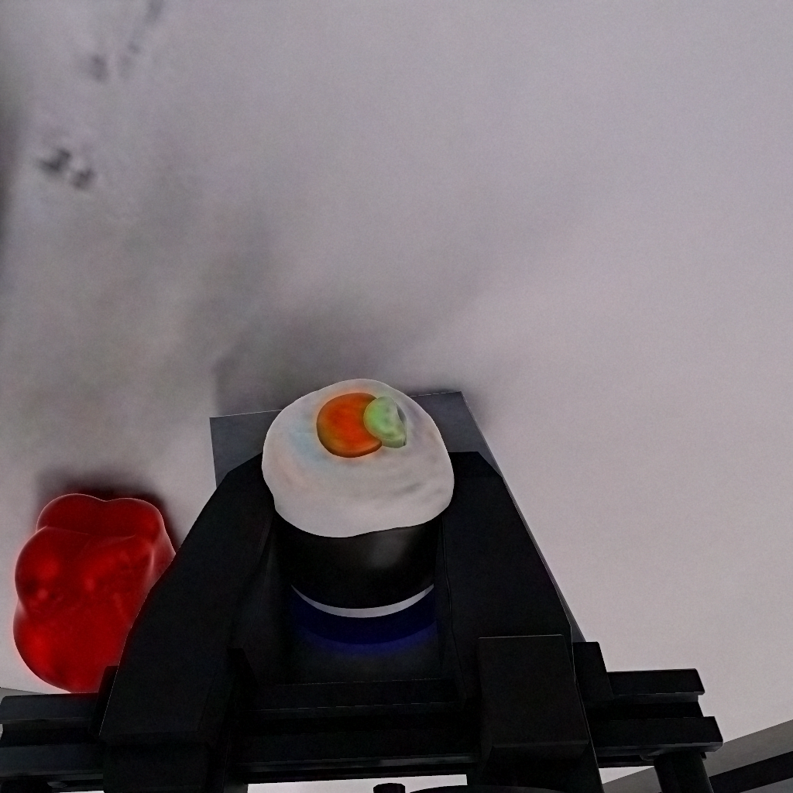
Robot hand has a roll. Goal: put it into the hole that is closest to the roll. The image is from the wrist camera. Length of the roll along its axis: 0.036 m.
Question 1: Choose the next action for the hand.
Swing the roll's tail end 8 degrees right, pivoting on its leading end. Move the roll 1 mm right and 2 mm closer to the camera. Then slide it straight in.
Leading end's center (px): (364, 548)
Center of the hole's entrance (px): (364, 563)
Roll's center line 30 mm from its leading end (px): (359, 451)
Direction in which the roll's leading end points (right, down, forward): [-0.01, 0.74, 0.67]
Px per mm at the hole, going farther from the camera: 4.2
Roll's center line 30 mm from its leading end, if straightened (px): (381, 456)
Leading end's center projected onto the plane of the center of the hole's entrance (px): (363, 554)
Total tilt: 8 degrees
